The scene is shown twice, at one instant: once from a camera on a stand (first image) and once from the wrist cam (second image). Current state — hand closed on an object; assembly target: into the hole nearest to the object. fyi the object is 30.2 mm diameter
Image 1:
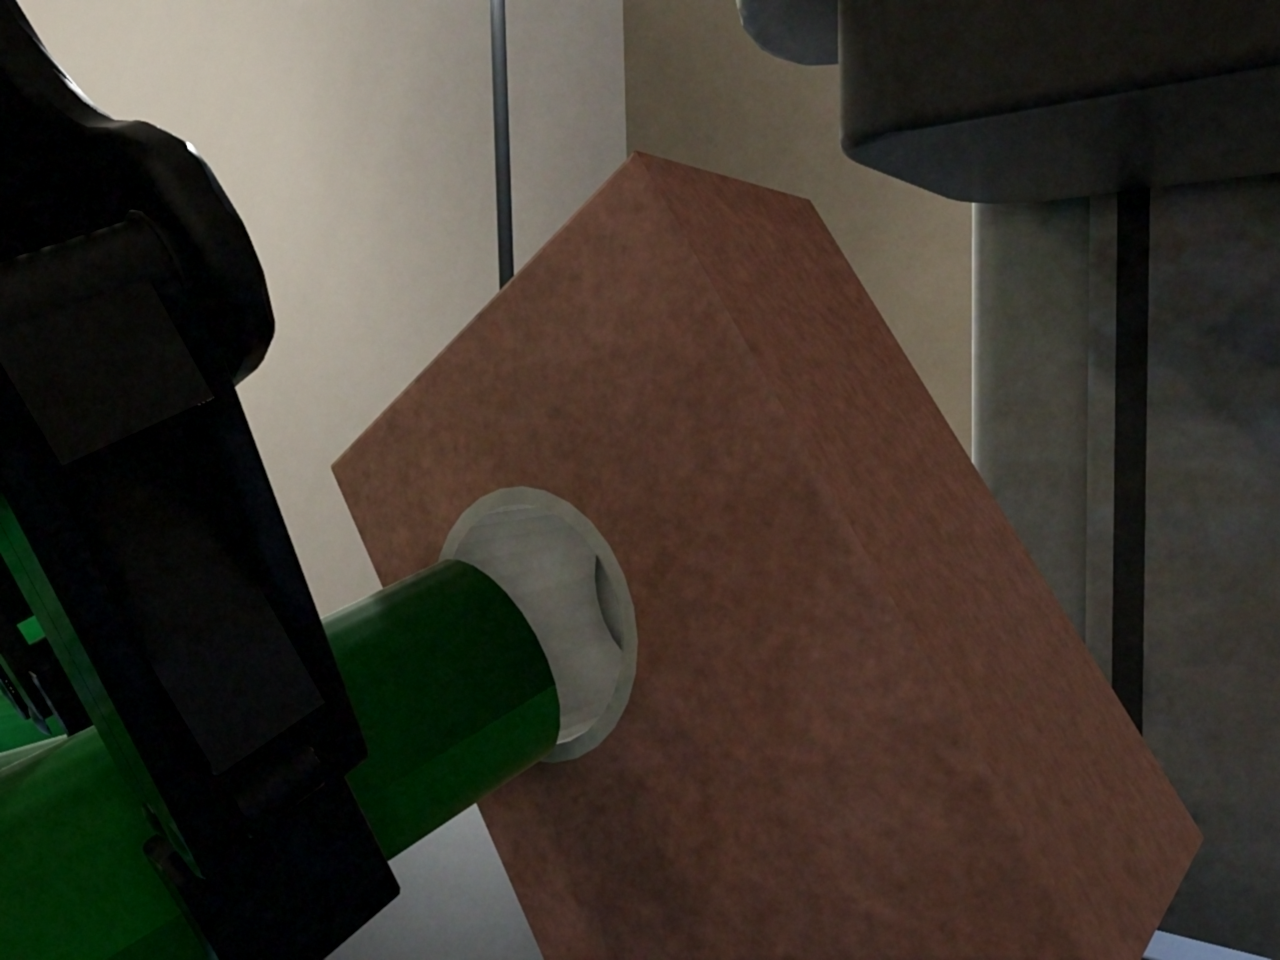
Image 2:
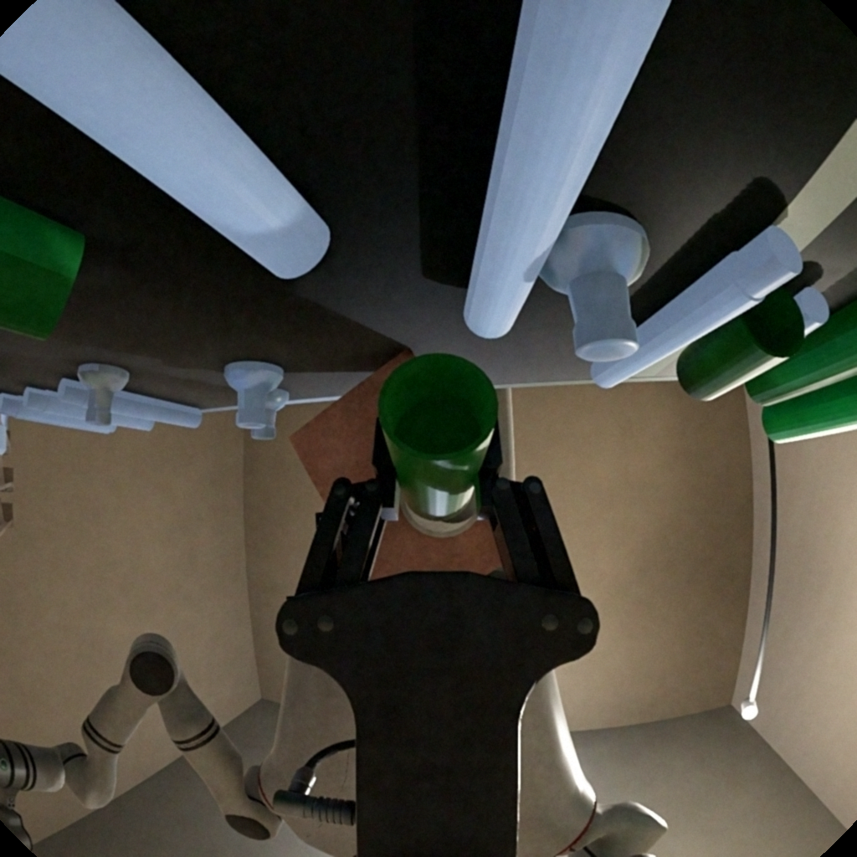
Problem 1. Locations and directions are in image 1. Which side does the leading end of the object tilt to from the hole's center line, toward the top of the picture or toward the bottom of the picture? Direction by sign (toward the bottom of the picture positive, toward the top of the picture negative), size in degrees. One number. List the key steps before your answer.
Leading end at (487, 661)
50 mm back along its center line: (117, 869)
If it were straight, that would be at (125, 768)
The difference has a component of 101.8 px toward the bottom of the picture
At about 9.82 px/mm, that's 101.8 / 9.82 = 10.4 mm
Its tail end leans asin(10.4 / 50) = 12° that way, so its leading end points toward the top of the picture
=> -12
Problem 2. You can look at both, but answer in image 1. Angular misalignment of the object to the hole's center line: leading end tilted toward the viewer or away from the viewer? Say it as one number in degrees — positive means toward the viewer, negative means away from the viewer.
15
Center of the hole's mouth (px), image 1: (527, 624)
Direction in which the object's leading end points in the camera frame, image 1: [0.70, -0.34, 0.62]
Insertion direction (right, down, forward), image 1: [0.60, -0.08, 0.79]
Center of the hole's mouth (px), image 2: (441, 494)
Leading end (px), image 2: (437, 486)
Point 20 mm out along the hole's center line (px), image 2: (433, 495)
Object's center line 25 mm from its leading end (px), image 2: (437, 469)
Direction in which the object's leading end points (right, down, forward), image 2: [0.02, 0.40, 0.92]
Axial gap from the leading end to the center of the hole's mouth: 8.4 mm
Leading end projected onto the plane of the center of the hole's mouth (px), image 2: (440, 486)
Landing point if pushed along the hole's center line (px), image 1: (529, 648)
